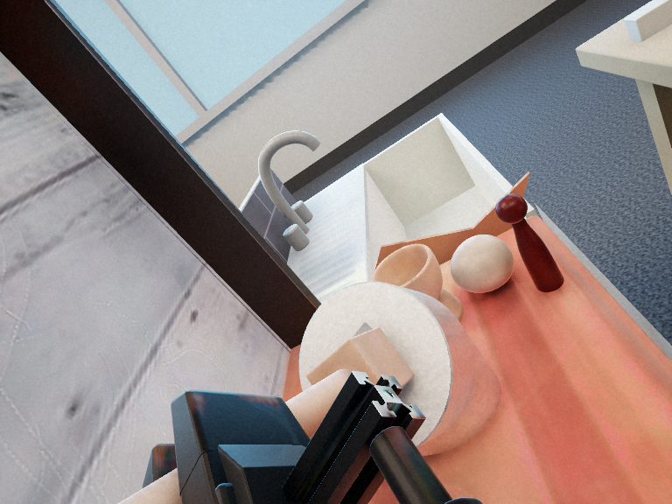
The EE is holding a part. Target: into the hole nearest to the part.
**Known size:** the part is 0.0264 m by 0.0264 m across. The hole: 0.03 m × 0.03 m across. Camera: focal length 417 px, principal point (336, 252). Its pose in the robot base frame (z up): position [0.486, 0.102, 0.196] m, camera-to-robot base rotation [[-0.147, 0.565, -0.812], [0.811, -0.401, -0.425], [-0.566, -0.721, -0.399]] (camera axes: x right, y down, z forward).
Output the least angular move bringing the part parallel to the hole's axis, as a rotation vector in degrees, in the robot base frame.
[1, -11, -1]

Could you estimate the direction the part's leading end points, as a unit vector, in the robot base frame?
[-0.78, -0.03, -0.62]

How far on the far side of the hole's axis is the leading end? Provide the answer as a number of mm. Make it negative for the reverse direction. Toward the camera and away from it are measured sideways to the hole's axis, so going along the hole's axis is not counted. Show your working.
Leading end at (376, 366), hole at (367, 366)
Gap along the axis ≈ 5.0 mm
Pushed straight in, it lands at (380, 365)
Its miss has a component of 13.6 px closer to the camera
Scale that way ≈ 1.9 px/mm
Offset = 13.6 / 1.9 = 7.2 mm
Answer: -7.2

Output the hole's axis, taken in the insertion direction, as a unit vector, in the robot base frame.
[-0.65, 0.00, -0.76]

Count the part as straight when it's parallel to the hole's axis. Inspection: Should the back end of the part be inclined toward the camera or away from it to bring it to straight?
The back end should be inclined 4° away from the camera.

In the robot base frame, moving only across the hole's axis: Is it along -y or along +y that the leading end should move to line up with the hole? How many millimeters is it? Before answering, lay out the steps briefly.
Move down in the image ≈ -0.5 mm, along [0.74, -0.18, -0.64]
Move farther from the camera ≈ 7.2 mm, along [-0.14, -0.98, 0.12]
y: -0.5 × -0.18 + 7.2 × -0.98 = -7.0 mm
Answer: -y, 7.0 mm

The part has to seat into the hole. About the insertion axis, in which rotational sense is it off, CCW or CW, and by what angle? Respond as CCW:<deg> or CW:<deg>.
CW:13

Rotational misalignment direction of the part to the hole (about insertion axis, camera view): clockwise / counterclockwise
clockwise

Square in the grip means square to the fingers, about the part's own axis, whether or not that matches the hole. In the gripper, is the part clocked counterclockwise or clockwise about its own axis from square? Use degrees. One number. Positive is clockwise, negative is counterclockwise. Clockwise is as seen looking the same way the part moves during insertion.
18

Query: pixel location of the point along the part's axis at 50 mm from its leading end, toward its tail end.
(325, 399)

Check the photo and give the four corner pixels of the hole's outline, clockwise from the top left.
(365, 321), (409, 366), (369, 413), (329, 366)

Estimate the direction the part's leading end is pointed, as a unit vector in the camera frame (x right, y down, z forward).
[0.44, 0.01, 0.90]

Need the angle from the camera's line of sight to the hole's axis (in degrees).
28 deg

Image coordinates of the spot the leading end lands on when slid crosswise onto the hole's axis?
(362, 366)
